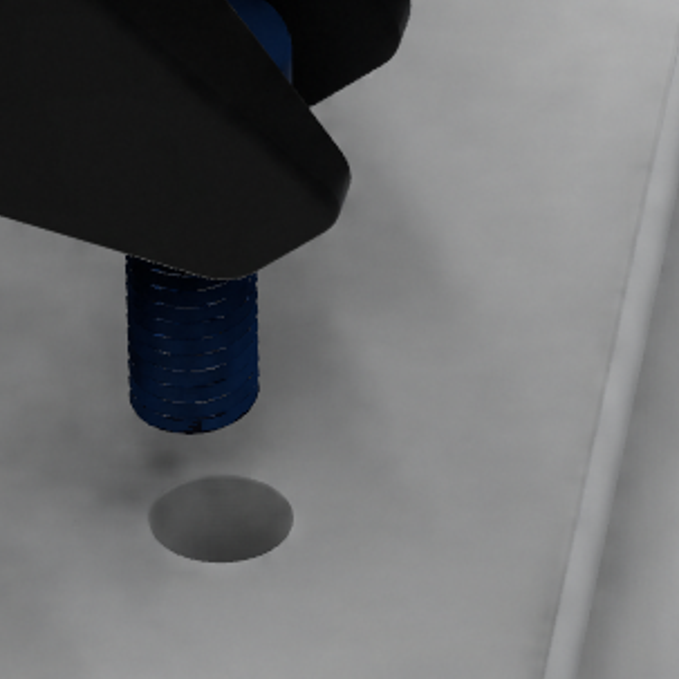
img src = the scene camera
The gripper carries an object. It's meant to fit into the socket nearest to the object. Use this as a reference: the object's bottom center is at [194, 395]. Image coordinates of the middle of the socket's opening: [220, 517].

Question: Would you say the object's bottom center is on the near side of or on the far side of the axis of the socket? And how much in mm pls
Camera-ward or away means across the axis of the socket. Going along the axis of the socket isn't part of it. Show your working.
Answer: Bottom at [194, 395], socket at [220, 517]
Gap along the axis ≈ 7.0 mm
Pushed straight in, it lands at [195, 484]
Its miss has a component of 33.2 px to the far side
Scale that way ≈ 9.63 px/mm
Offset = 33.2 / 9.63 = 3.4 mm
Answer: Far side, 3.4 mm
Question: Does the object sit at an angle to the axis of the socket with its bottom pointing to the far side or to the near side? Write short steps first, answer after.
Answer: If it were straight, the object would be seen about 53° from end-on
It's seen about 50° from end-on
Its top leans 53 - 50 = 3° to the near side, so its bottom points to the far side
Answer: Far side
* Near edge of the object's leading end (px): [194, 437]
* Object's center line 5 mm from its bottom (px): [192, 334]
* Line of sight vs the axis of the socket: 52°
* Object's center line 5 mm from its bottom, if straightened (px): [193, 330]
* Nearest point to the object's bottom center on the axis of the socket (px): [220, 428]
